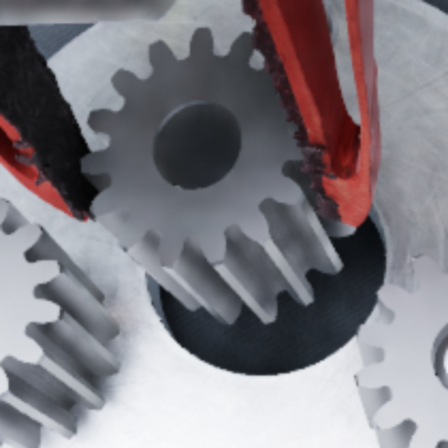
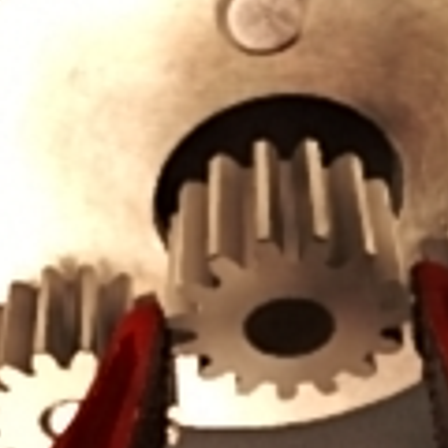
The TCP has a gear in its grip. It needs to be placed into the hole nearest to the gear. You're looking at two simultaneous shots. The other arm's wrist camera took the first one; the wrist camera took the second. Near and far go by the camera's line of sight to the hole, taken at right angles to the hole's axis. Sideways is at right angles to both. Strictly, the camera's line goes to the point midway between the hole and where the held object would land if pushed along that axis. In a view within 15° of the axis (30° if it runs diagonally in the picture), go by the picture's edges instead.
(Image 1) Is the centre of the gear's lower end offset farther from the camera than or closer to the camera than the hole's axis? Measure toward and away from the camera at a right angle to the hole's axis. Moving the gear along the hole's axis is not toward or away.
Farther
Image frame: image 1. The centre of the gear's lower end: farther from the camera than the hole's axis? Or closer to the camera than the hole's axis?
Farther
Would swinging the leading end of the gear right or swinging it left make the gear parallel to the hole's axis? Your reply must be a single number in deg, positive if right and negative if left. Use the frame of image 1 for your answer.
-7
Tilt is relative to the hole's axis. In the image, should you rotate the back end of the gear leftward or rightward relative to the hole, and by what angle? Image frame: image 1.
Rightward, 7°
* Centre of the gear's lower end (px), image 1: [252, 222]
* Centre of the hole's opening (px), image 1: [265, 259]
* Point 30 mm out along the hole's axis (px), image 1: [226, 170]
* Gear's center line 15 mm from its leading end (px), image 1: [222, 180]
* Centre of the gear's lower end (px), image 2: [283, 226]
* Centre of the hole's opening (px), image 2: [280, 204]
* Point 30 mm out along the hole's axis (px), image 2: [305, 306]
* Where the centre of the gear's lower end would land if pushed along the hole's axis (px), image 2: [275, 196]
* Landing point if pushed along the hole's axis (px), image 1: [263, 248]
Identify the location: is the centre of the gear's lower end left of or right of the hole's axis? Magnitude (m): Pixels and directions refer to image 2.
0.0006 m left
